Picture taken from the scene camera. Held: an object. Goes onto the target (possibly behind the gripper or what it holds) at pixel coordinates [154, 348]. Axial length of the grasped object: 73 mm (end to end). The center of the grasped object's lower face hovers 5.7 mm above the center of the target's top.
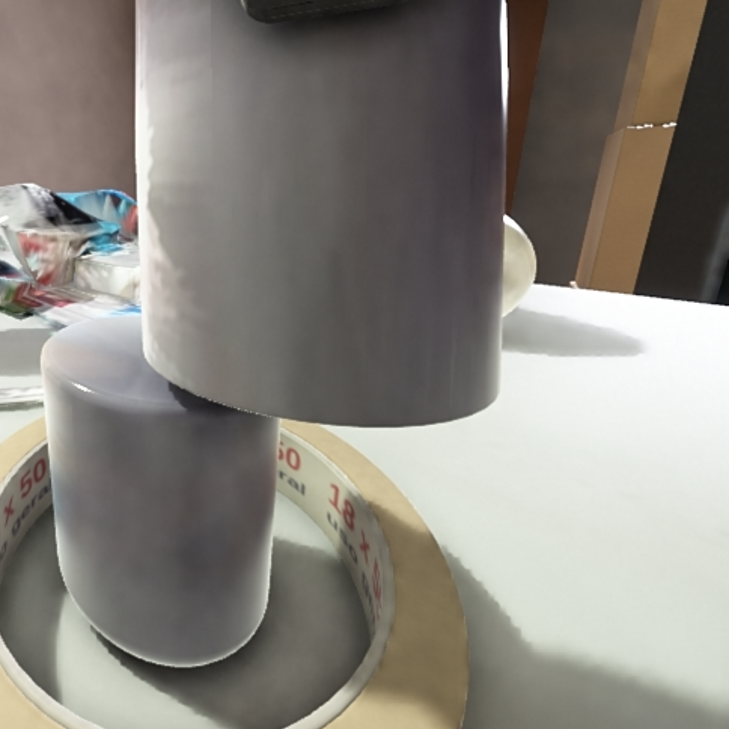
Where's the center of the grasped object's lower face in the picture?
[291, 352]
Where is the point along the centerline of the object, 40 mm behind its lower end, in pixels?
[290, 79]
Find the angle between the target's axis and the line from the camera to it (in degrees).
66°
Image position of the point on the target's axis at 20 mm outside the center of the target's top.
[154, 247]
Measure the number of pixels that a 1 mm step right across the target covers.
5.1
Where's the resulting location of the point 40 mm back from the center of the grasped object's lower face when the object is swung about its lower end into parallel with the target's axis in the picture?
[311, 76]
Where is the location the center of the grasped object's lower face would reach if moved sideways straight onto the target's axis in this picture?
[154, 320]
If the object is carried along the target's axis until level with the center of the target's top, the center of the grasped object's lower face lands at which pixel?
[289, 386]
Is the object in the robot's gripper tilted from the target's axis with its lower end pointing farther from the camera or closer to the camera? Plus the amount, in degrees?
Closer, 2°
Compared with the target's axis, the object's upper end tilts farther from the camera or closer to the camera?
Farther
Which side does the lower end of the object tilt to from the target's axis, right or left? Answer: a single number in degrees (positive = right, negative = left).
4
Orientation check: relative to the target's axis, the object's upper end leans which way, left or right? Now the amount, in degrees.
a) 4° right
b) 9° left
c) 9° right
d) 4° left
d
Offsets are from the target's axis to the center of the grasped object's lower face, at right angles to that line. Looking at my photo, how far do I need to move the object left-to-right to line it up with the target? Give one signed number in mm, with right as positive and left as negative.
-23.5 mm
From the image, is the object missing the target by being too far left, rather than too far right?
No
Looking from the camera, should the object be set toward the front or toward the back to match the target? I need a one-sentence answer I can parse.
It should be set toward the back.
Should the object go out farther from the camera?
Yes
